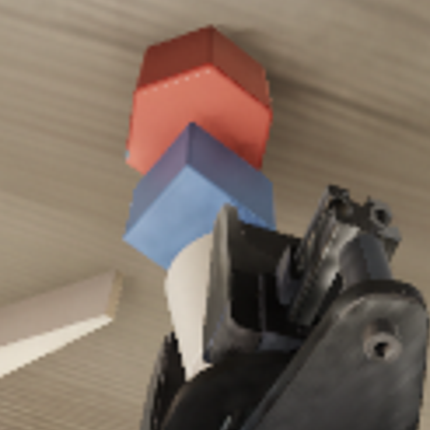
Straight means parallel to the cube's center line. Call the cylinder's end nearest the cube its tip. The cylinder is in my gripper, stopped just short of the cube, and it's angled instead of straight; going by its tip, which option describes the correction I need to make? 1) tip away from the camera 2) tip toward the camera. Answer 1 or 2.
1
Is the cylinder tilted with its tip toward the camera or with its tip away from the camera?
It's tilted 5° with its tip toward the camera.
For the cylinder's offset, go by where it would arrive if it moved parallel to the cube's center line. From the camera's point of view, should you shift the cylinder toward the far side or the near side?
The far side
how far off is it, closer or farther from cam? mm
closer, 4 mm
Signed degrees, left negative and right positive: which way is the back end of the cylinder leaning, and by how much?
+13°
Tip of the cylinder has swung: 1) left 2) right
1
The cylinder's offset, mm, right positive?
7 mm
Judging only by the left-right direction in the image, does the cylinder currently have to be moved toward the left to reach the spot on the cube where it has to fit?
Yes
